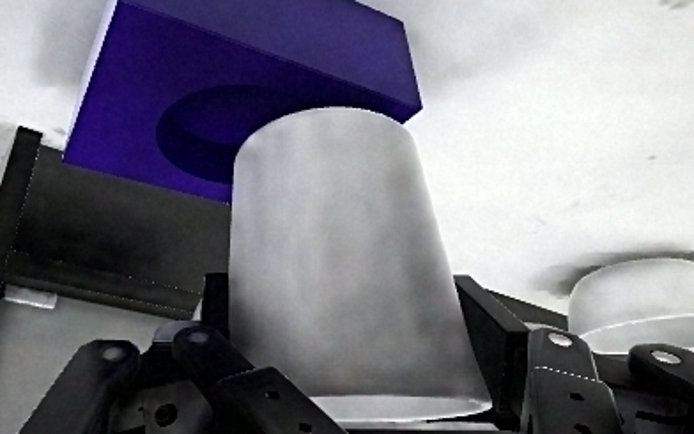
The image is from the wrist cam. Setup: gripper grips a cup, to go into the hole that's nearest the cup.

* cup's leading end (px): (322, 155)
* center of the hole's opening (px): (240, 141)
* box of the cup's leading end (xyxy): [239, 103, 410, 195]
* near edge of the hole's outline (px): (232, 84)
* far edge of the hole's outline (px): (246, 184)
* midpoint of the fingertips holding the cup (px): (330, 293)
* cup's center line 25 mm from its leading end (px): (329, 219)
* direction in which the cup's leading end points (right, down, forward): [0.01, -0.86, 0.52]
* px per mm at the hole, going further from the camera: 1.5
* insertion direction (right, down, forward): [0.03, -0.84, 0.54]
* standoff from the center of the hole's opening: 13 mm
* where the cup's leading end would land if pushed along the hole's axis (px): (320, 126)
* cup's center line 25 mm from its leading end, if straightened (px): (328, 219)
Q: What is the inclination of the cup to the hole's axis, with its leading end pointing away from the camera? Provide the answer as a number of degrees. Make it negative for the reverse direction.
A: -1
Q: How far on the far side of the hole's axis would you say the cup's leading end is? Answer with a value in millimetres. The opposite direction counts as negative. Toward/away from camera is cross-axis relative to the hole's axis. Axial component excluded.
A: -7
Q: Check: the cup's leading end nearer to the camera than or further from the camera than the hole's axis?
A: nearer
